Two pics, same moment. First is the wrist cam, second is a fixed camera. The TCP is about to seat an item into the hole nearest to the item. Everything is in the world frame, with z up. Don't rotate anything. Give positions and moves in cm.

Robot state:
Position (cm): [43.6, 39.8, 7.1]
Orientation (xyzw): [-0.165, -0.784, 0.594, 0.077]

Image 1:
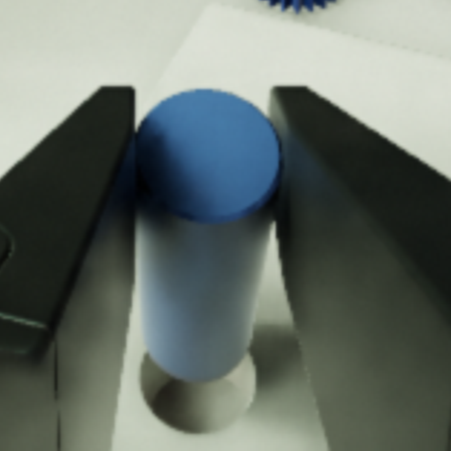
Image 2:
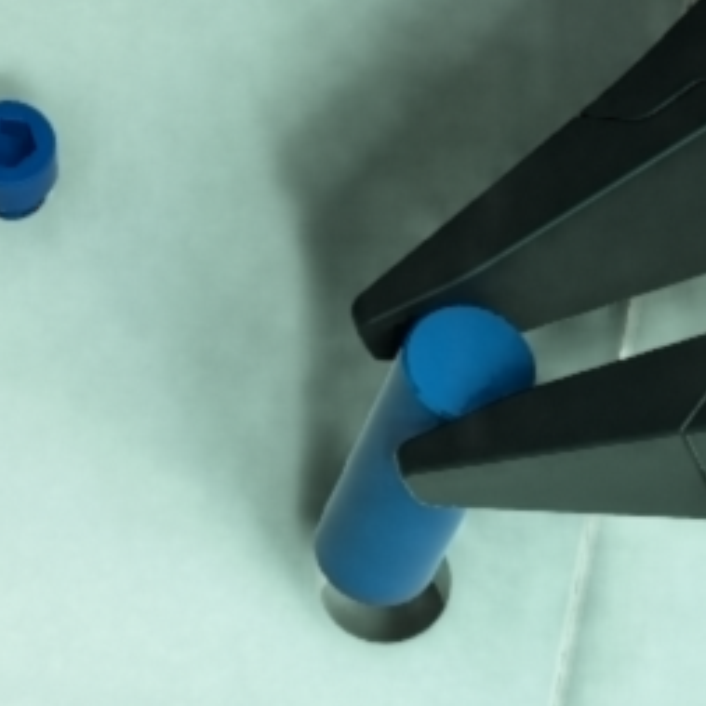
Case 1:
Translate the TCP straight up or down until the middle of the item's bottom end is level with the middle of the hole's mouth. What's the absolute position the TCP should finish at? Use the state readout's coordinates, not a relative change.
[43.6, 39.8, 6.1]
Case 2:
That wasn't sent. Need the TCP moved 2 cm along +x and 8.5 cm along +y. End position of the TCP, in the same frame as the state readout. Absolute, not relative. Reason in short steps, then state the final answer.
Now at [43.6, 39.8, 7.1]
Move by [2.0, 8.5, 0.0]
x: 43.6 + 2.0 = 45.6
y: 39.8 + 8.5 = 48.3
z: 7.1 + 0.0 = 7.1
Answer: [45.6, 48.3, 7.1]
